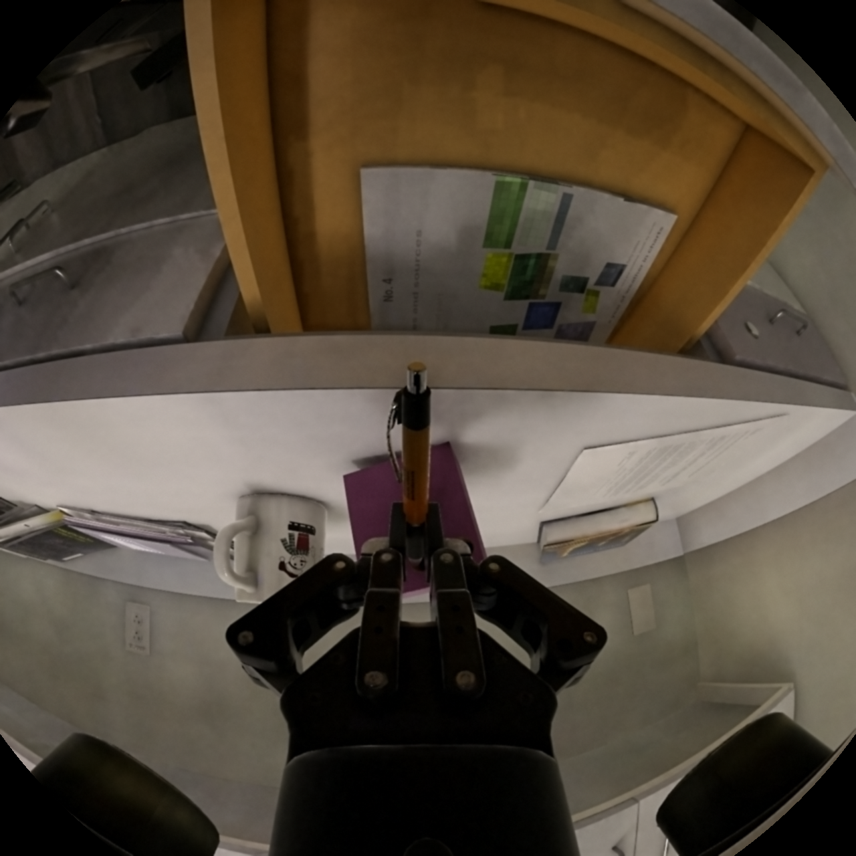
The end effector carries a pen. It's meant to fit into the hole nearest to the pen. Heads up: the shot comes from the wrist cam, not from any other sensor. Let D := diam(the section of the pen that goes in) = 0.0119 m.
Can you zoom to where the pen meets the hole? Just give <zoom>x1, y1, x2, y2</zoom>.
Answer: <zoom>370, 510, 470, 610</zoom>
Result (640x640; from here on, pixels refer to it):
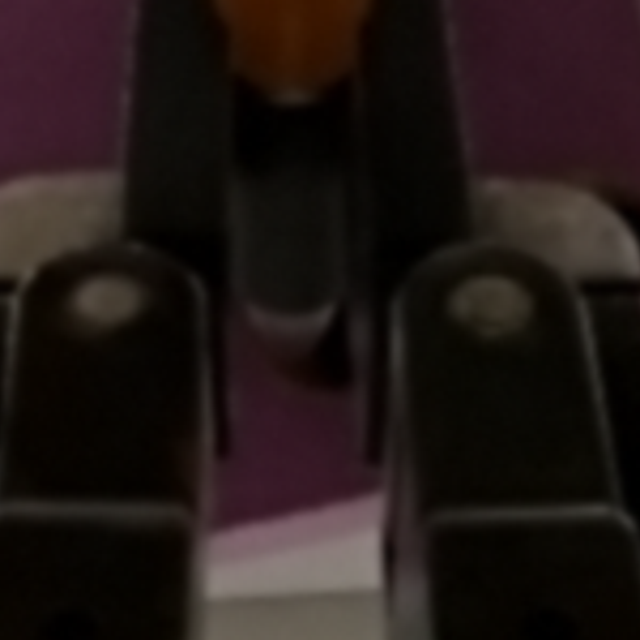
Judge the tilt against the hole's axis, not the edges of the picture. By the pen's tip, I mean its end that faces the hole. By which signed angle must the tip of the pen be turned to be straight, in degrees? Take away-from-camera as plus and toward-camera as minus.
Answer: -6°
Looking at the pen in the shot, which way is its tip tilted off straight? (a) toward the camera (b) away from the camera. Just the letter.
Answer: b
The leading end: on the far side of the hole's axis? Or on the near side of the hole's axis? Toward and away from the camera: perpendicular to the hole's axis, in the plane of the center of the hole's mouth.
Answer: Far side
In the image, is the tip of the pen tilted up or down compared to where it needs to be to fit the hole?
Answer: down
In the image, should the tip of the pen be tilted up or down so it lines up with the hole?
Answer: up
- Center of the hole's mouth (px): [325, 319]
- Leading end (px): [290, 345]
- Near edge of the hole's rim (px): [391, 343]
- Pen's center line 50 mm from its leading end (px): [291, 58]
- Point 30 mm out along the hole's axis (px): [237, 284]
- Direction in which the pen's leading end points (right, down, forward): [-0.03, 0.75, 0.66]
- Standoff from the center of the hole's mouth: 4.1 mm
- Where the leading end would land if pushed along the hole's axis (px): [301, 349]
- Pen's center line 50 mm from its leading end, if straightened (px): [116, 284]
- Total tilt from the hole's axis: 26°
